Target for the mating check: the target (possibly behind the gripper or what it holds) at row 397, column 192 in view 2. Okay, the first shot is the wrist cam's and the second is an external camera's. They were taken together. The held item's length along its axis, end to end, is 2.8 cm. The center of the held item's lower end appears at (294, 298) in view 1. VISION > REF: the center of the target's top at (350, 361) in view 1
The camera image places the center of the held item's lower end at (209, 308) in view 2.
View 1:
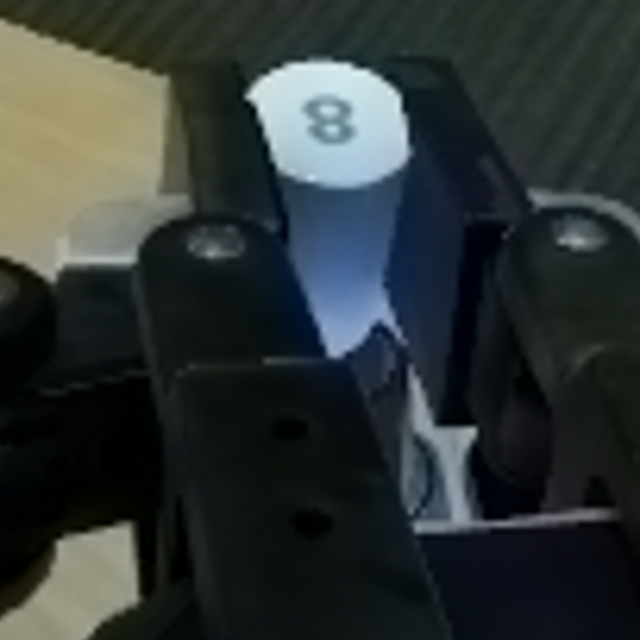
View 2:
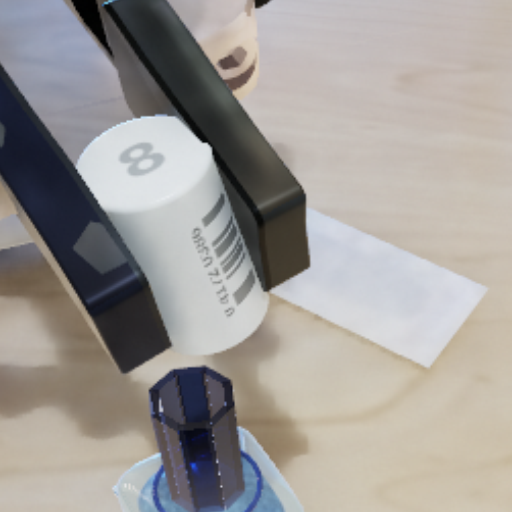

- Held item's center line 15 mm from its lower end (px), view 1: (313, 206)
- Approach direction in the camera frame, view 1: [0.19, 0.74, 0.64]
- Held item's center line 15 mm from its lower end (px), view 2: (175, 234)
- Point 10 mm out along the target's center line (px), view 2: (184, 353)
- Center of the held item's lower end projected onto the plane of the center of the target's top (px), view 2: (218, 376)
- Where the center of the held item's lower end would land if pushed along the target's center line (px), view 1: (304, 381)
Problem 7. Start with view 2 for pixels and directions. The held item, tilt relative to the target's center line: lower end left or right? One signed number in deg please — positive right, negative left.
11.6
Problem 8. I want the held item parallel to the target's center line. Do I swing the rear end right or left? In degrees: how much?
11.6° right
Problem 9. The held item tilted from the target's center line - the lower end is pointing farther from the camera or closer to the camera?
Farther
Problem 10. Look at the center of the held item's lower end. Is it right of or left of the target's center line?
Right
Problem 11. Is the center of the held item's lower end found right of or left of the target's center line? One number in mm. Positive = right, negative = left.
5
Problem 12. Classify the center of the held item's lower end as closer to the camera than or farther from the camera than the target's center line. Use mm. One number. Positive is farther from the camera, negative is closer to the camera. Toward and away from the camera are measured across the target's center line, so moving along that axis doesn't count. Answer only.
4
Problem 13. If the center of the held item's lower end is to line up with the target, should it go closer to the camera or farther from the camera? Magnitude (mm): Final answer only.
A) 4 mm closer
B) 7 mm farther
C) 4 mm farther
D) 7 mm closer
A
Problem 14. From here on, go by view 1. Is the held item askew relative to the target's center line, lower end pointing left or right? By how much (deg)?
11.6° left
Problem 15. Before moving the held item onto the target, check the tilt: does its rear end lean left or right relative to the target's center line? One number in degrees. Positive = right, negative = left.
11.6
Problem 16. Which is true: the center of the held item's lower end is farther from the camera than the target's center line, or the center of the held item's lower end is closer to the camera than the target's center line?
Closer
